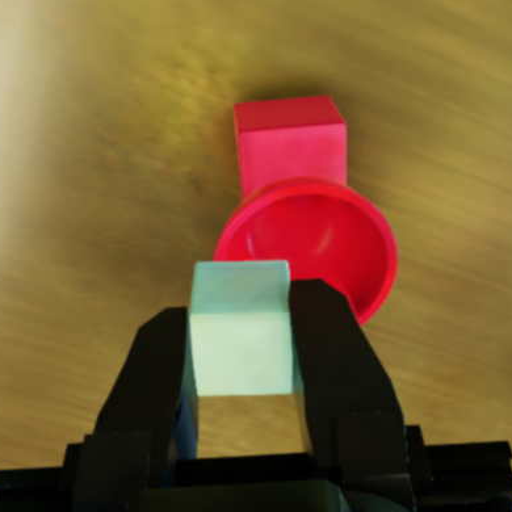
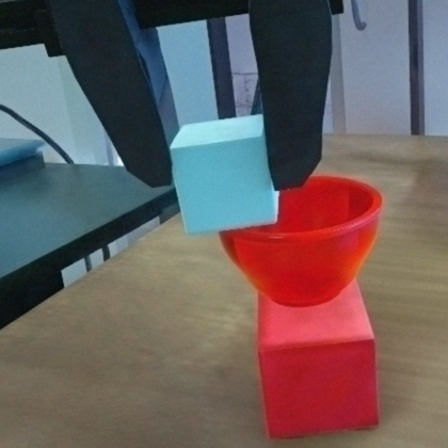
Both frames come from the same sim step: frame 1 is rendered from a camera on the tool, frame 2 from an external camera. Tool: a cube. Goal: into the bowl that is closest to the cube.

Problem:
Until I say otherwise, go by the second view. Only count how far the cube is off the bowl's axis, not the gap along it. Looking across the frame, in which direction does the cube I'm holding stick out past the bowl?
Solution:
To the left.
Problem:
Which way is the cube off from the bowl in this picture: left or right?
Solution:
left
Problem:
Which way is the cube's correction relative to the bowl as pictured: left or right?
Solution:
Right
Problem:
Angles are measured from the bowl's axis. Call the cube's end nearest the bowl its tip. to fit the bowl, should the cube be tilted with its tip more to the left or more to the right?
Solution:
left
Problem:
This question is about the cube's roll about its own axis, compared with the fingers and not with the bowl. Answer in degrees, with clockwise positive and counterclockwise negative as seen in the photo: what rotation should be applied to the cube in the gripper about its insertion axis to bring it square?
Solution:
-3°
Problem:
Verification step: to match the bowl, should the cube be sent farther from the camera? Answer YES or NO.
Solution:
YES
